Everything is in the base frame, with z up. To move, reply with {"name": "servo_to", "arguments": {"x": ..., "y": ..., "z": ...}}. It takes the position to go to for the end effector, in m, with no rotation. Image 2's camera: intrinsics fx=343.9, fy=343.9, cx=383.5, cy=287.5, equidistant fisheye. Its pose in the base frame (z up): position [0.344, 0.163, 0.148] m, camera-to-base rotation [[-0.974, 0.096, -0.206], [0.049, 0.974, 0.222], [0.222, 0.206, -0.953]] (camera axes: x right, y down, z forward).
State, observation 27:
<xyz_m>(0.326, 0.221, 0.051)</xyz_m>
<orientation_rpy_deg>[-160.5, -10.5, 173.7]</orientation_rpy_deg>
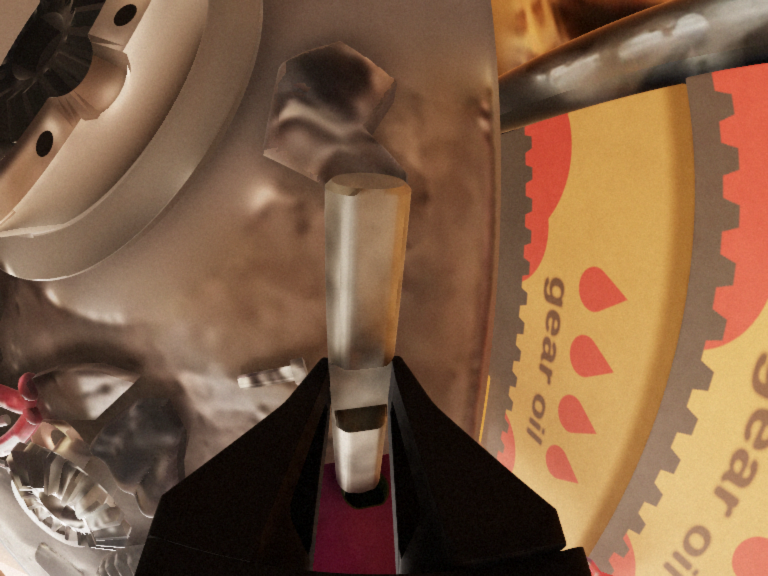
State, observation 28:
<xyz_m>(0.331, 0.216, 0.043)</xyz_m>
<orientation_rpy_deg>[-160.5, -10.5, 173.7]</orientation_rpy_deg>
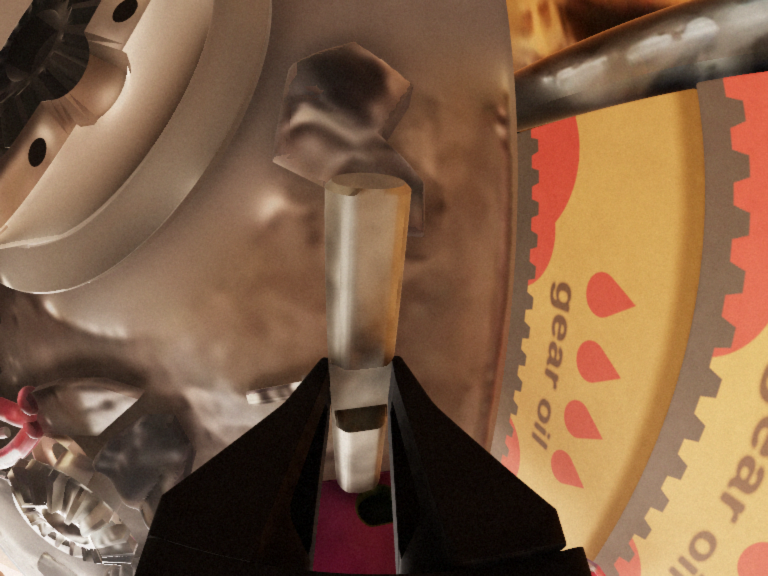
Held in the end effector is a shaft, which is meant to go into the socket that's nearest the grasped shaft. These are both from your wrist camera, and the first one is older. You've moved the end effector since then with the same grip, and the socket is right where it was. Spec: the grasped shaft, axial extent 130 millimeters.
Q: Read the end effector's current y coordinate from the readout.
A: 0.216 m
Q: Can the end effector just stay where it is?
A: {"name": "servo_to", "arguments": {"x": 0.331, "y": 0.216, "z": 0.043}}
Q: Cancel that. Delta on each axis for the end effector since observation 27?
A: (0.005, -0.005, -0.008)
